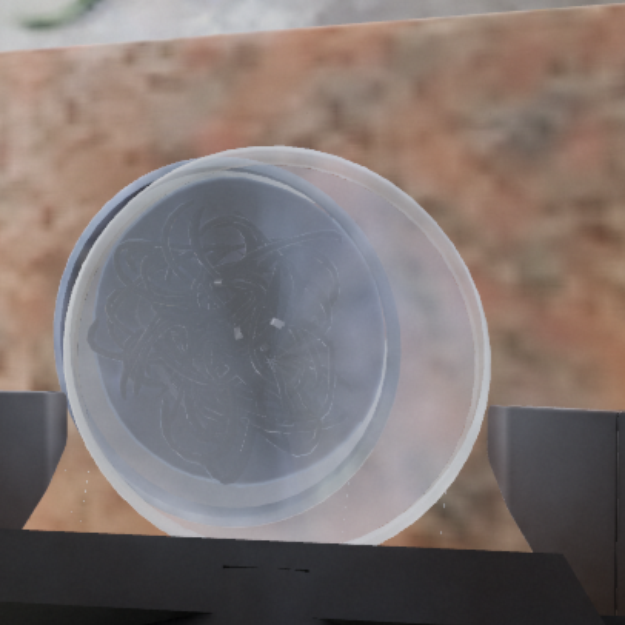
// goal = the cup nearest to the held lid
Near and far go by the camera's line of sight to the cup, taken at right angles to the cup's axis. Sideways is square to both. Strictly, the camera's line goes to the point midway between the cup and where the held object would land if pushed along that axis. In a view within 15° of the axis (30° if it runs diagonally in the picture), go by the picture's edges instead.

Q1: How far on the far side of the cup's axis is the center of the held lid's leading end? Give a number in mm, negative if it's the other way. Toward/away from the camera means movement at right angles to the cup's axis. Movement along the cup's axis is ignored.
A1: -12.8

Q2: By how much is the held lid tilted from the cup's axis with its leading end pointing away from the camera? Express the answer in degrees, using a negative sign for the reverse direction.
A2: 3

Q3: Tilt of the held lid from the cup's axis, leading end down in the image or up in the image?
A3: up
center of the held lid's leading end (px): (272, 351)
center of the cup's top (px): (215, 337)
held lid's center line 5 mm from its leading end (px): (271, 360)
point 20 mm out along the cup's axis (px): (187, 350)
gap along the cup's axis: 12.9 mm
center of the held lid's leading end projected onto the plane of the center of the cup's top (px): (284, 342)
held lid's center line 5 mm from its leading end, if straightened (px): (266, 355)
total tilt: 15°
